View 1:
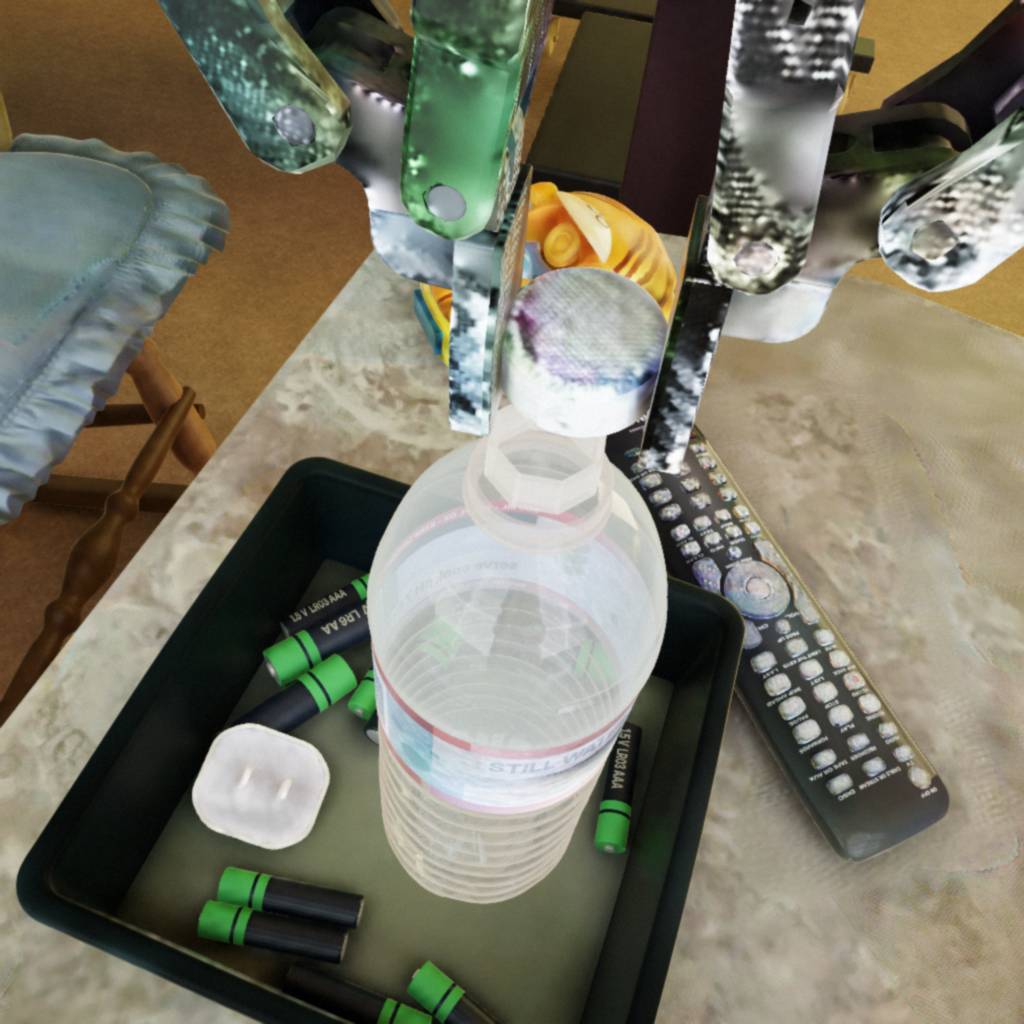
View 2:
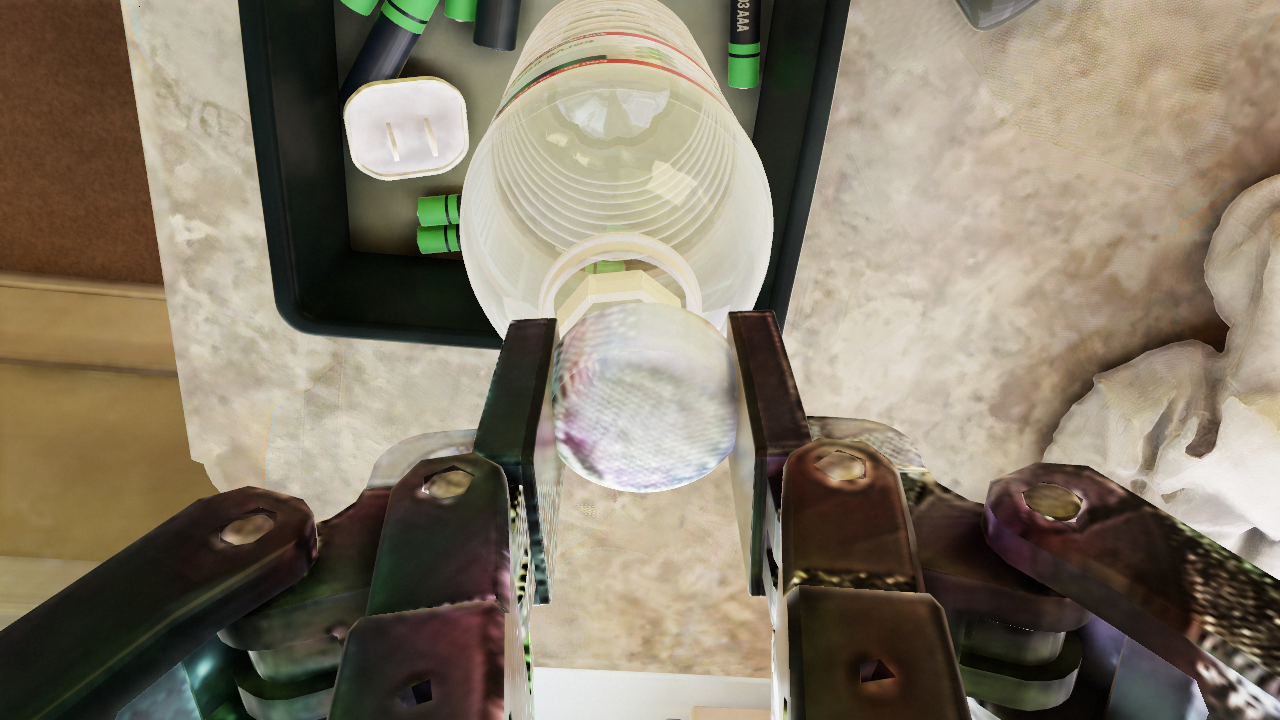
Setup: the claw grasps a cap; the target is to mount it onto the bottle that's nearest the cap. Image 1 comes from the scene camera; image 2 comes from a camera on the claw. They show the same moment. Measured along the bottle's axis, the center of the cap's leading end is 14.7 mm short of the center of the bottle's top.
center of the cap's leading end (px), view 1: [579, 368]
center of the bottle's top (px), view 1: [547, 439]
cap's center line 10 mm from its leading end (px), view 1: [585, 330]
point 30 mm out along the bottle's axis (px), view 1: [572, 306]
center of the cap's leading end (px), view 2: [642, 378]
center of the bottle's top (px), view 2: [621, 350]
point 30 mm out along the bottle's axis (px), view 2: [626, 462]
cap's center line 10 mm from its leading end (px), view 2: [644, 426]
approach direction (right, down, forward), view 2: [-0.04, -0.49, 0.87]
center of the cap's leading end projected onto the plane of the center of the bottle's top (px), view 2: [639, 330]
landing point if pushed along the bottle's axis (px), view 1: [567, 428]

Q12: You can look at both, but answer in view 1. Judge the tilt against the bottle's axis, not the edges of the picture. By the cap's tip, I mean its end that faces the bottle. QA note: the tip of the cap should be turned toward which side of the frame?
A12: Left

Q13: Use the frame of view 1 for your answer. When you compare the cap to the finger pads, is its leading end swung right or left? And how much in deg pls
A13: 0.2 deg left

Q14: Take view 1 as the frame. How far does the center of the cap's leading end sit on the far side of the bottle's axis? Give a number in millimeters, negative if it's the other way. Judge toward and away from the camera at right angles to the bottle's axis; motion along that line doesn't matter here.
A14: 3

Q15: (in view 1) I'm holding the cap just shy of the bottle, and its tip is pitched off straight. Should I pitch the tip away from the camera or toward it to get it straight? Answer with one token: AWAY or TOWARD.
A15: TOWARD

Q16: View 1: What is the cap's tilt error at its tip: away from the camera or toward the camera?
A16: The tip is off by 9.6° away from the camera.
